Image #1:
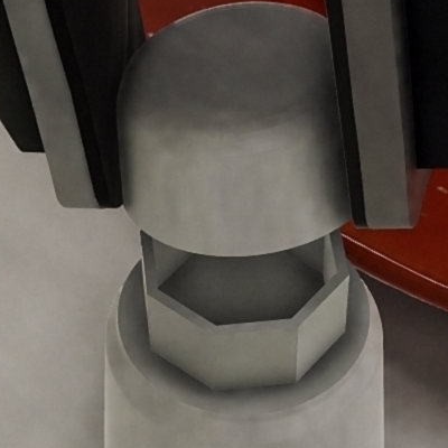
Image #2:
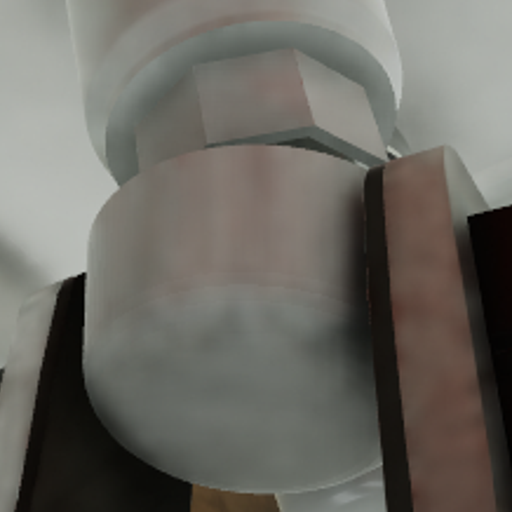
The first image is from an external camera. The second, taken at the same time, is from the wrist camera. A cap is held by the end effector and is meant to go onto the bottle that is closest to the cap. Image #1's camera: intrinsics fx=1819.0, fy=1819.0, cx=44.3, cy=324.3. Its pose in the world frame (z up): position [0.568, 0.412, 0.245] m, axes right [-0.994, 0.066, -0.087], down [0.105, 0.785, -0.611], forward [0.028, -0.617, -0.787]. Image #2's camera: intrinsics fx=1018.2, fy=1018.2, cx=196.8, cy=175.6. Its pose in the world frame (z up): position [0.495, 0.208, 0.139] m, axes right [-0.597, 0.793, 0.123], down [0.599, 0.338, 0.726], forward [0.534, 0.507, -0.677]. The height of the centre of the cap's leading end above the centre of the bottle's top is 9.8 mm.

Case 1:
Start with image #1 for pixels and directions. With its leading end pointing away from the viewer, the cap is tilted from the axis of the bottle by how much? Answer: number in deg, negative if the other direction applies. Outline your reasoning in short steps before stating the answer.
Leading end at (251, 168)
10 mm back along its center line: (241, 101)
If it were straight, that would be at (251, 109)
The difference has a component of 10.1 px away from the viewer
At about 6.17 px/mm, that's 10.1 / 6.17 = 1.6 mm
Its rear end leans asin(1.6 / 10) = 9° that way, so its leading end points toward the viewer
So: -9

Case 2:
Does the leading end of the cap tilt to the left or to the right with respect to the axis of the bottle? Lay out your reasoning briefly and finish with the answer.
Leading end at (251, 168)
10 mm back along its center line: (241, 101)
If it were straight, that would be at (251, 109)
The difference has a component of 10.4 px to the left
At about 8.64 px/mm, that's 10.4 / 8.64 = 1.2 mm
Its rear end leans asin(1.2 / 10) = 7° that way, so its leading end points to the right
So: right

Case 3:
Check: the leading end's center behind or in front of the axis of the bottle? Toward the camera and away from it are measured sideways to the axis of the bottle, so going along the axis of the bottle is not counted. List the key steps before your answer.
Image #1: leading end at (251, 168), bottle at (242, 252)
Image #2: leading end at (260, 271), bottle at (270, 218)
Let g be the gap along the axis, d the offset away from image #1's camera, and s the offset to the right in image #1
s ≈ 1.1 mm
In image #1 it looks 10.1 mm out along the axis: 0.64 g + 0.77 d = 10.1
In image #2 it looks 4.6 mm out along the axis: 0.77 g - 0.53 d - 0.36 s = 4.6
Solving: g = 9.9 mm, d = 4.9 mm
So: behind

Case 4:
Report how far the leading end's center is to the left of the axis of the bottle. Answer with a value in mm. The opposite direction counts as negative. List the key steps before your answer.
Leading end at (251, 168), bottle at (242, 252)
Gap along the axis ≈ 9.8 mm
Pushed straight on, it lands at (251, 221)
Its miss has a component of 8.6 px to the right
Scale that way ≈ 8.12 px/mm
Offset = 8.6 / 8.12 = 1.1 mm
So: -1.1
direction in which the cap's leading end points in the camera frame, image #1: [0.19, 0.73, 0.66]
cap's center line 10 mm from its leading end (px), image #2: (256, 362)
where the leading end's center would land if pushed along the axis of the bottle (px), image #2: (244, 193)

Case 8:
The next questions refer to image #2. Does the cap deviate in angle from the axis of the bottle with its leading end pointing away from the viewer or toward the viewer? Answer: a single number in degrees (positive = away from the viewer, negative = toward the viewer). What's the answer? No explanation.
4

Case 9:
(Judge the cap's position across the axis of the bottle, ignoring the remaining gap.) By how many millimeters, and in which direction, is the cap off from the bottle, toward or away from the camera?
4.7 mm toward the camera

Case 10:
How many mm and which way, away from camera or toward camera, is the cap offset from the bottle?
4.7 mm toward the camera.
